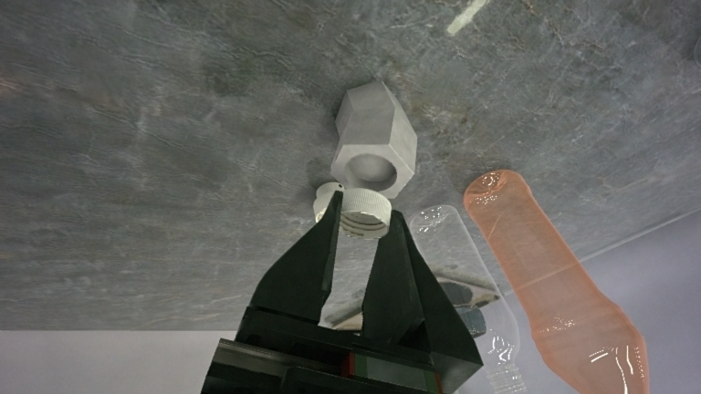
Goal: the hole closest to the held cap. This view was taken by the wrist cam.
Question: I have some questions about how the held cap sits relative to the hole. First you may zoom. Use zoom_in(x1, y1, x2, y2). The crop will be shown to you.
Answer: zoom_in(300, 120, 430, 250)
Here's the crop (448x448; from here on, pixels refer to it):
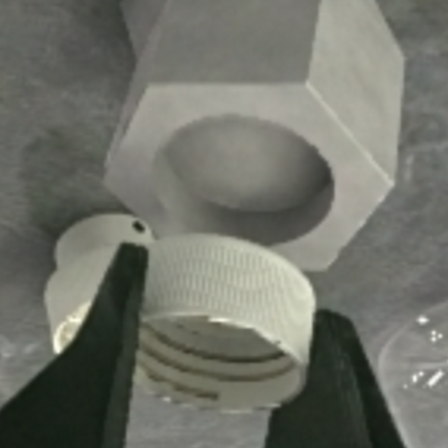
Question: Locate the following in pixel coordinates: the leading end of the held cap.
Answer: (219,285)
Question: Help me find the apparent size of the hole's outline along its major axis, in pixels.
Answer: 185
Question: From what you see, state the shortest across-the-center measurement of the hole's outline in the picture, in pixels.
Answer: 129
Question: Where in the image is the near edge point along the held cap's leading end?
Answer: (230,232)
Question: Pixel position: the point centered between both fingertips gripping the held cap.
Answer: (189,357)
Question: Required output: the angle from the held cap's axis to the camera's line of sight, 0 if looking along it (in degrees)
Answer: 58.8
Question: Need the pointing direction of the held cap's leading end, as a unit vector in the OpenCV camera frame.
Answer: [0.18, -0.83, 0.53]
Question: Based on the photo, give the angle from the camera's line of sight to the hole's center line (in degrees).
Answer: 46.0
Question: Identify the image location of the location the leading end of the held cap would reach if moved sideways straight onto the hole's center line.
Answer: (220,285)
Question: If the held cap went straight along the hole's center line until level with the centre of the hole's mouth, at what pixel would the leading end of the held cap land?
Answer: (240,184)
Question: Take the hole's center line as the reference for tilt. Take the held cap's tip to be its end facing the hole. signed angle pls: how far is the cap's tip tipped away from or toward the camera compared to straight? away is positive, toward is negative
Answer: -7.4°
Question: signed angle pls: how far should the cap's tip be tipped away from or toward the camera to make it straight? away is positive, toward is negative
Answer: +7.4°
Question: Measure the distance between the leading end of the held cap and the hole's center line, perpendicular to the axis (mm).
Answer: 0.2
